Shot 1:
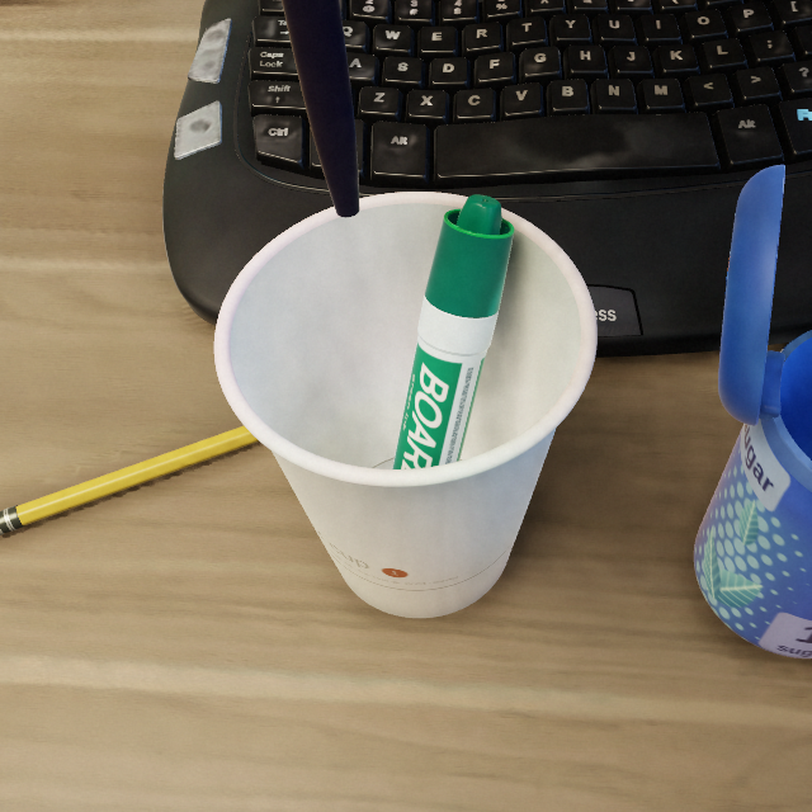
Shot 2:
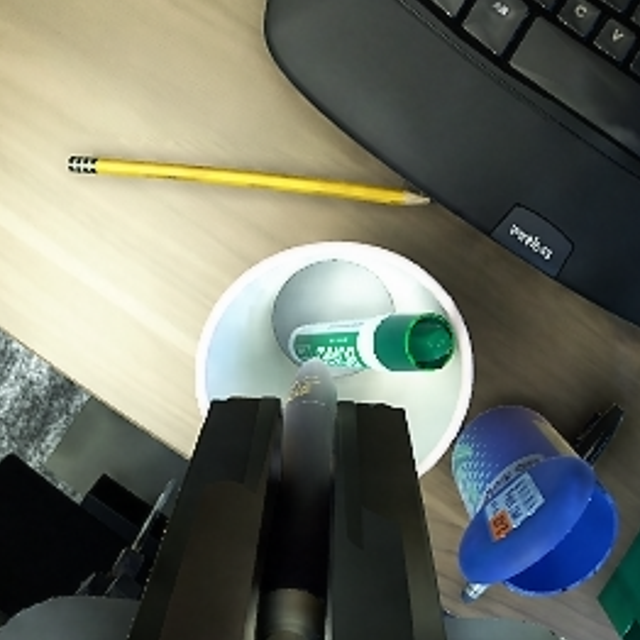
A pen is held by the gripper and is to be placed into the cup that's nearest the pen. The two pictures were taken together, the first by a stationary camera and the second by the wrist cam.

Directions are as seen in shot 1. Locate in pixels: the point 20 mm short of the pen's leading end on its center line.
[333, 127]
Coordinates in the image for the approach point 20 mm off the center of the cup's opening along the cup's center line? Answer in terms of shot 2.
[335, 401]
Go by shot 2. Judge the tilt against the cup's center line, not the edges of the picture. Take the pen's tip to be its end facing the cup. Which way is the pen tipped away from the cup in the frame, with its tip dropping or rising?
dropping
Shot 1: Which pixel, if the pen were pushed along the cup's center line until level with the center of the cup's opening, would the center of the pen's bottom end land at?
[359, 295]
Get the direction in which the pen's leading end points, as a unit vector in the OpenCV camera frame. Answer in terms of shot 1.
[0.10, 0.67, 0.74]
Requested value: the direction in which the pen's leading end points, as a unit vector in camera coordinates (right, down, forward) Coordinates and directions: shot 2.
[0.08, -0.08, 0.99]
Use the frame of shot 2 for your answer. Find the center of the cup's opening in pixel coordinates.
[334, 382]
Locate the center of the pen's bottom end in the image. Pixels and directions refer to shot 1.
[348, 210]
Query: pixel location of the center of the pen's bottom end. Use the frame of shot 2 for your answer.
[315, 366]
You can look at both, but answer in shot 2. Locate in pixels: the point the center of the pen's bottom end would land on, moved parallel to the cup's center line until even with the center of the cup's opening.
[317, 344]
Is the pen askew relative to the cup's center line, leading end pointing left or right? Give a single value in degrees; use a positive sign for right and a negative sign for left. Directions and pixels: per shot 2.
0
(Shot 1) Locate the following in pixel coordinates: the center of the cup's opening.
[404, 318]
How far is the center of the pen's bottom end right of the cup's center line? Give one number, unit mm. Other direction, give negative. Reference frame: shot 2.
-6
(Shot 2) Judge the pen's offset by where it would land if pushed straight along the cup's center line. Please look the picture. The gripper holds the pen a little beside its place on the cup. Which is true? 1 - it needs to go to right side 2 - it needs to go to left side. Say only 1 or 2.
1
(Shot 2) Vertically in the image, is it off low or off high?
High
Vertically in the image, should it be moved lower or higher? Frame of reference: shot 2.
Lower
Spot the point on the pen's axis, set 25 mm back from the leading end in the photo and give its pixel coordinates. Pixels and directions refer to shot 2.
[314, 383]
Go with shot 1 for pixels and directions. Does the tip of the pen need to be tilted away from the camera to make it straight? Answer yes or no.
yes
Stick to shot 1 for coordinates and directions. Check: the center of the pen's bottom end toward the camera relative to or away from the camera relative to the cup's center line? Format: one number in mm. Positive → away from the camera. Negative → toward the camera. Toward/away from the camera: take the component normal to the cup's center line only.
9
